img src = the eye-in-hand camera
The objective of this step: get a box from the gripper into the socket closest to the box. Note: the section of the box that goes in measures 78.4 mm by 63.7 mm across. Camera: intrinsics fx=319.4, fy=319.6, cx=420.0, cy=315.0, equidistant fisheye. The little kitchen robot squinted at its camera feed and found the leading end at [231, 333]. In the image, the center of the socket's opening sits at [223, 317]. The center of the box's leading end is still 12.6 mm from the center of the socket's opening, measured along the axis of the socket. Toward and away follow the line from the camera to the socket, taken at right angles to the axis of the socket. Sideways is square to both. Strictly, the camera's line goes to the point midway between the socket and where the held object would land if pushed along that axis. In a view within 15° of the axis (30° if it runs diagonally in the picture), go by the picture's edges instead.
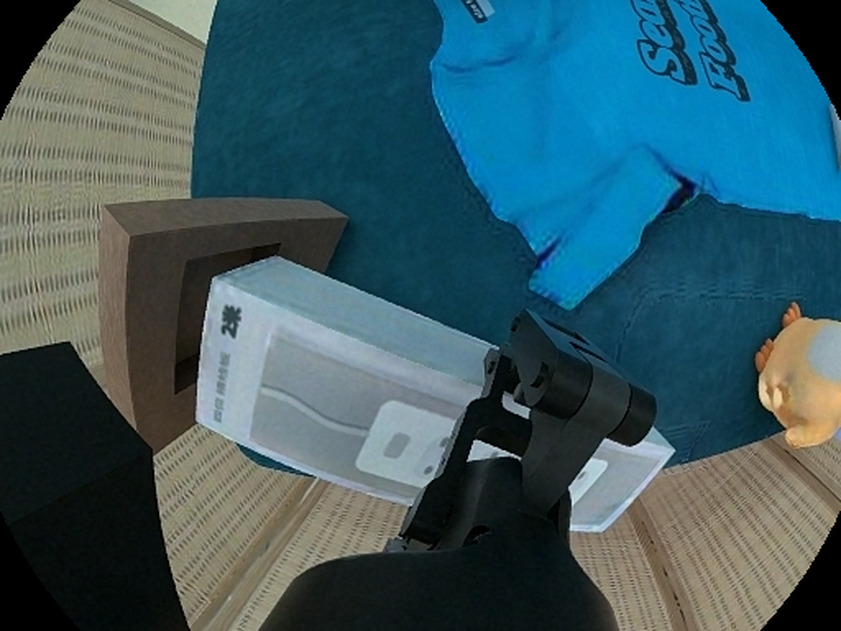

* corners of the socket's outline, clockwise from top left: [185, 260], [281, 242], [248, 351], [174, 395]
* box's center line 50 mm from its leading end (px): [316, 372]
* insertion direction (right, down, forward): [-0.85, -0.53, 0.06]
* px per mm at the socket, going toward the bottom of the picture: 1.8
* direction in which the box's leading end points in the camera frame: [-0.91, -0.38, -0.14]
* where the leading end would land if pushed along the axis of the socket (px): [216, 320]

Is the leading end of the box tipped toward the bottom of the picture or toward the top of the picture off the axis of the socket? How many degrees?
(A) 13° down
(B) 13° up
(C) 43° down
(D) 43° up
A

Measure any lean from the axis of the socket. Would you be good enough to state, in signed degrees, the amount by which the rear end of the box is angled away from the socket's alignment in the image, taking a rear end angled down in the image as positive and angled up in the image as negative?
-13°

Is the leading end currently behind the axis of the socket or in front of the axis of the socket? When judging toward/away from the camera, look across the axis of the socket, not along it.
in front

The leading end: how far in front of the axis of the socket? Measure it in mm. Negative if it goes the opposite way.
4

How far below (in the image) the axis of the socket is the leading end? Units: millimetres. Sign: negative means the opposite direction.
4

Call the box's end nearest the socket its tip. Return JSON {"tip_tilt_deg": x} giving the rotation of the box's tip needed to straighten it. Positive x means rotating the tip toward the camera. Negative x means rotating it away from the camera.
{"tip_tilt_deg": -7}

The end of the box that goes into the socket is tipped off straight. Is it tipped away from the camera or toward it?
toward

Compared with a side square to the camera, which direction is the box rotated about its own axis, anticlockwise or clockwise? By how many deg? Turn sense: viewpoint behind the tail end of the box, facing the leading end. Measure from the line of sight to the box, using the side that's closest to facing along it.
anticlockwise, 32°

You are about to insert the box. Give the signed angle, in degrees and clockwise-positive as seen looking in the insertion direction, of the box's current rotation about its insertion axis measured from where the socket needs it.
+6°

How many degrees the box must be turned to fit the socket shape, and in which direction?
6° counterclockwise
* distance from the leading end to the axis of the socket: 5 mm
